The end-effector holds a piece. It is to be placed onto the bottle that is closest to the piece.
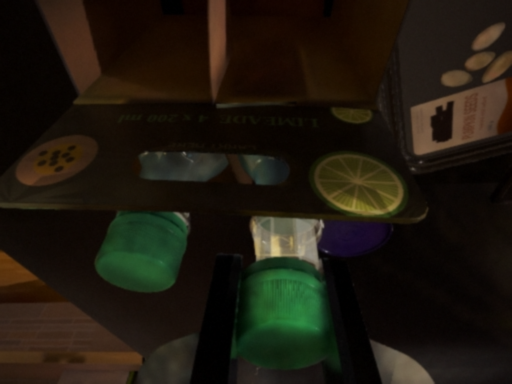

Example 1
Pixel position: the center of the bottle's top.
(288, 271)

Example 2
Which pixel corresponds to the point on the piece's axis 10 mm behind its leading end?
(281, 315)

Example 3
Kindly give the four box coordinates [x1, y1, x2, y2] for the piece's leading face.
[239, 256, 322, 307]

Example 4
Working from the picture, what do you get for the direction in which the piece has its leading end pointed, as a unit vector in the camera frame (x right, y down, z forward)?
[0.04, -0.60, 0.80]

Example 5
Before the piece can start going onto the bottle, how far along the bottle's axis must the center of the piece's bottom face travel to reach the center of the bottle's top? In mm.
5.0 mm

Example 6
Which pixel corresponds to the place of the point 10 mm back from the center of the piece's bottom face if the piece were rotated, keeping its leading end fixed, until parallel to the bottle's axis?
(281, 317)

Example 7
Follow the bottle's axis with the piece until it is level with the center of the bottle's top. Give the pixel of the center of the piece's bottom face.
(280, 269)

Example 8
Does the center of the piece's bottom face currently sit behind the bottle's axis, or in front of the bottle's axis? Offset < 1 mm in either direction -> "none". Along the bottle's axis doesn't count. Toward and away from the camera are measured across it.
In front

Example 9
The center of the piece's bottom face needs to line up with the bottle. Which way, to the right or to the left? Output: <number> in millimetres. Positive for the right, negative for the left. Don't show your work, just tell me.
2.5

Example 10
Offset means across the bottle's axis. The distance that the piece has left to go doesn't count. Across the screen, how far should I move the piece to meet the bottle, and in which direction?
2.5 mm to the right

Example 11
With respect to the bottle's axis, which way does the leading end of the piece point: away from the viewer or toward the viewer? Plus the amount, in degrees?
Away, 8°
